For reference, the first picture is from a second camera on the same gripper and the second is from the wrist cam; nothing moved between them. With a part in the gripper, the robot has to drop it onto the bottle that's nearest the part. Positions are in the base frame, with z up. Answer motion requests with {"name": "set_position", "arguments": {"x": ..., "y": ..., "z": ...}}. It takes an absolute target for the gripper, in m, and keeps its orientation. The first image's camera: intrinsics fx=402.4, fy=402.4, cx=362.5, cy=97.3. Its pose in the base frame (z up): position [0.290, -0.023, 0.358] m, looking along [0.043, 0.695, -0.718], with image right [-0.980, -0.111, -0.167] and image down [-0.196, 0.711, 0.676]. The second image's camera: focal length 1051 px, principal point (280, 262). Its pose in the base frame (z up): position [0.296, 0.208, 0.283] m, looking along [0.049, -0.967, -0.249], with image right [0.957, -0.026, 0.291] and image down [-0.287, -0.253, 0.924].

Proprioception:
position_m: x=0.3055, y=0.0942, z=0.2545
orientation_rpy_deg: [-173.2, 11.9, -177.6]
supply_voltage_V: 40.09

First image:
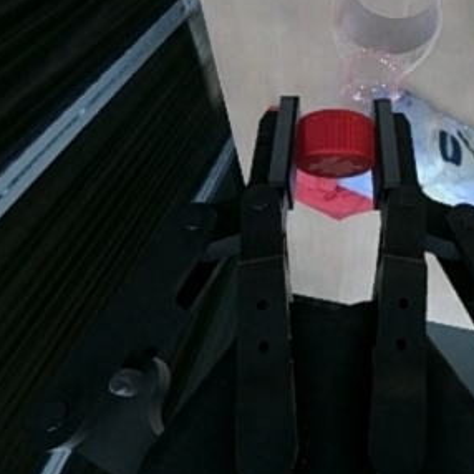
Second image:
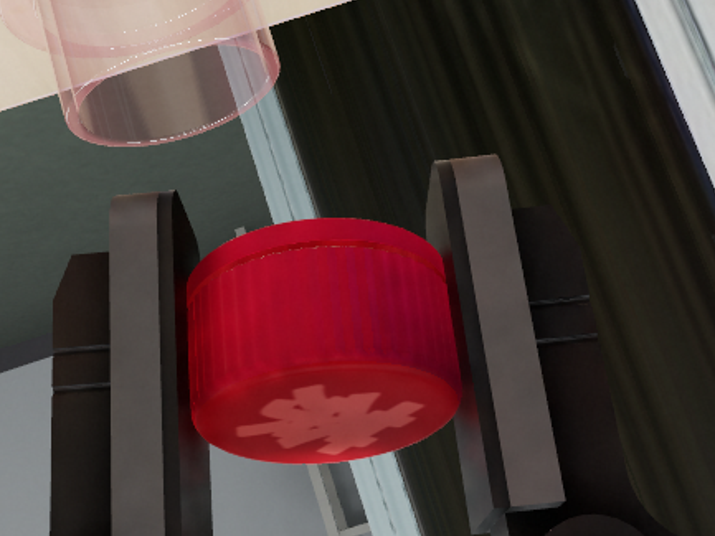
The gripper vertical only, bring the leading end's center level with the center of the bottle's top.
{"name": "set_position", "arguments": {"x": 0.3055, "y": 0.0942, "z": 0.2305}}
